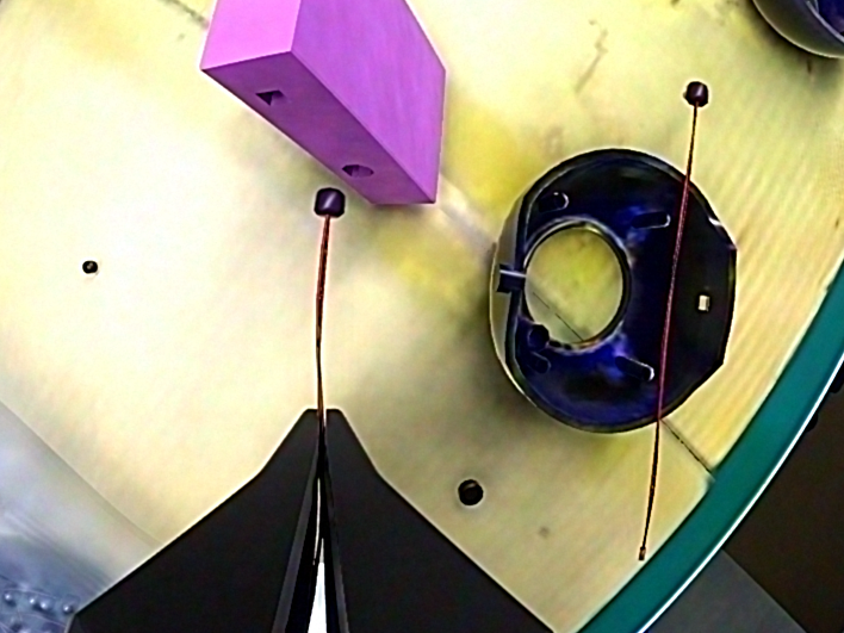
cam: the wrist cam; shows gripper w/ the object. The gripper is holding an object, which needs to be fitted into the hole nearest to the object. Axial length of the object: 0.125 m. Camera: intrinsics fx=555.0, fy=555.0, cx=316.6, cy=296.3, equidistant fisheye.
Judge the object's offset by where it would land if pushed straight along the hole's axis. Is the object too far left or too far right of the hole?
left
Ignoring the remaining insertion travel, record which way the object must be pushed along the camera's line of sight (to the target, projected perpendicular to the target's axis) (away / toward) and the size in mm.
Away, 5.0 mm
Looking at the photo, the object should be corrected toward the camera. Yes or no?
No
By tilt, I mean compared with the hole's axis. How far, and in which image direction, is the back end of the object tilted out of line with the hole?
3° to the right
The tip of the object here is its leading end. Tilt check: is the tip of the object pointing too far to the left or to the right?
left
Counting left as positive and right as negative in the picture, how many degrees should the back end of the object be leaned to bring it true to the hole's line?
3°
